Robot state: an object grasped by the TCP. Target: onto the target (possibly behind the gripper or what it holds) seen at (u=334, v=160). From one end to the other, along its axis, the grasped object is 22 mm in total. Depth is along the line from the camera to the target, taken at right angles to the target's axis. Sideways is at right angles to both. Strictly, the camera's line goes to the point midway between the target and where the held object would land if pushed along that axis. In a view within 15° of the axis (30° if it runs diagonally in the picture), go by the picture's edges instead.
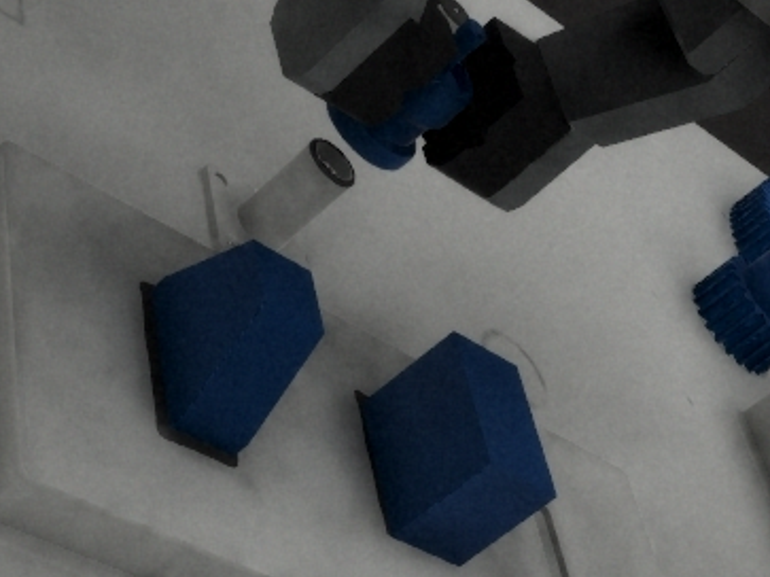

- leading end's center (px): [362, 131]
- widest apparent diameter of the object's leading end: 106 px
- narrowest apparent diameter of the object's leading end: 42 px
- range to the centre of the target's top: 25.8 cm
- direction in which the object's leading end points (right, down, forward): [-0.68, 0.58, 0.46]
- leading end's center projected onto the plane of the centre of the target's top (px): [342, 149]
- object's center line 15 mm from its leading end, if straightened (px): [439, 62]
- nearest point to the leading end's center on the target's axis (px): [355, 141]
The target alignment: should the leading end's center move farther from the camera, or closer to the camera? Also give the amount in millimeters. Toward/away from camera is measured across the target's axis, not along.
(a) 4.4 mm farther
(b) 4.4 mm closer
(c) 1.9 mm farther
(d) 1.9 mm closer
b
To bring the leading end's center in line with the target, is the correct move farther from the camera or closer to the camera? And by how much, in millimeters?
4.4 mm closer
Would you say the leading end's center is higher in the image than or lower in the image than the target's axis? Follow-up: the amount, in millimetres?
0.4 mm higher
